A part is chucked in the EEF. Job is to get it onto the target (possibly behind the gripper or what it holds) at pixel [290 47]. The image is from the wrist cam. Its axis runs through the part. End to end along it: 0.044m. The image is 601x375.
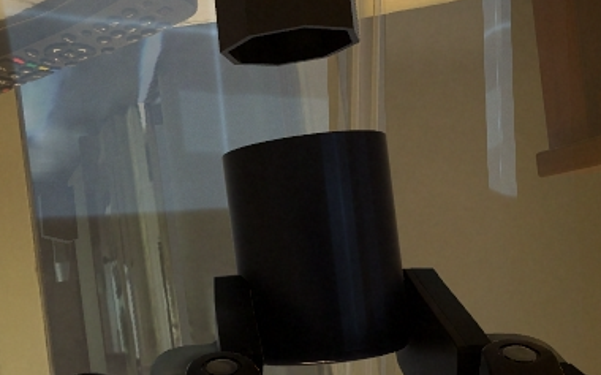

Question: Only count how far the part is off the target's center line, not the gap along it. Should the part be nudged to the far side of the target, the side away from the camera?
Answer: No
